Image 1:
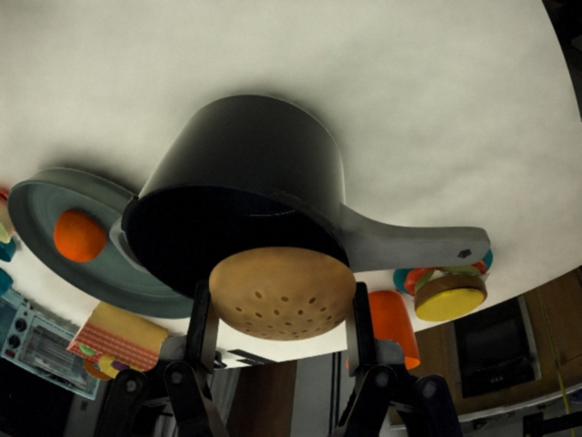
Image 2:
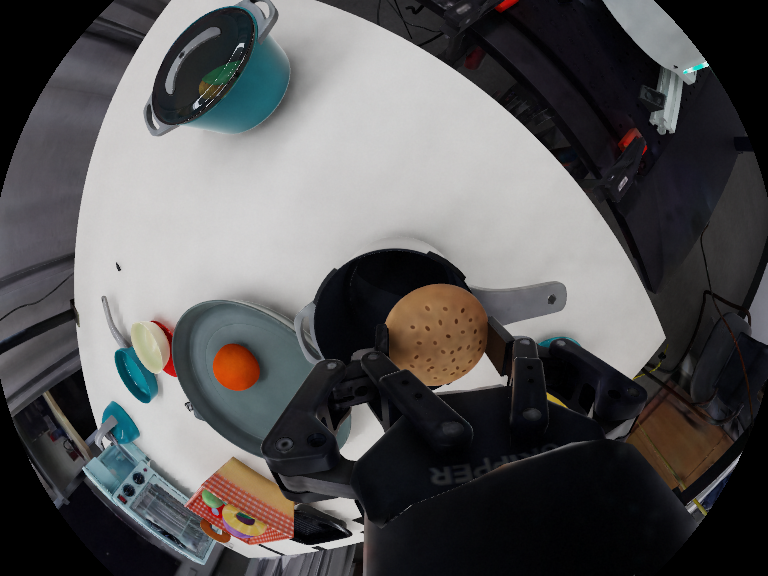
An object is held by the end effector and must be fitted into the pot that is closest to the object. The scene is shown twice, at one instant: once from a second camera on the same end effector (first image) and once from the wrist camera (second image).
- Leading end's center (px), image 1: (282, 287)
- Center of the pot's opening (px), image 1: (232, 267)
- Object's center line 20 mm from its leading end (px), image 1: (280, 328)
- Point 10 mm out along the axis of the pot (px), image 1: (228, 285)
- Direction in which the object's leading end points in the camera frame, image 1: [0.03, -0.76, 0.65]
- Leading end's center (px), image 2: (435, 334)
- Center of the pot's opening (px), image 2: (395, 332)
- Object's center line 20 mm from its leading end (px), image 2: (441, 351)
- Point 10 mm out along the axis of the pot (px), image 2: (394, 340)
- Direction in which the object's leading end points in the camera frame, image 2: [0.02, -0.30, 0.95]
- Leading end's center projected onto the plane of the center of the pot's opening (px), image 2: (434, 328)
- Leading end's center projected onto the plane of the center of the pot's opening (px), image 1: (284, 270)
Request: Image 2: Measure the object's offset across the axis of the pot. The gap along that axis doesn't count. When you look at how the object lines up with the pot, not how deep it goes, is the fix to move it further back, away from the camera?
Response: Yes
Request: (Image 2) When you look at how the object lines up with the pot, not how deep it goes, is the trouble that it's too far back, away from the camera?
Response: No
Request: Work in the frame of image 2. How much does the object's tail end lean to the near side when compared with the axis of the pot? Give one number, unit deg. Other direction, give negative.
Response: 0
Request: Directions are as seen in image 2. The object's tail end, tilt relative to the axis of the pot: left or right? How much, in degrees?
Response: Right, 4°
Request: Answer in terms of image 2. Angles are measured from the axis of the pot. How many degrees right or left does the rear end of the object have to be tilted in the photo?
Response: 4° left.
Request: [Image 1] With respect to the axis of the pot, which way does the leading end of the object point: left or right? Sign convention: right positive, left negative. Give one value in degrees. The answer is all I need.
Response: -4
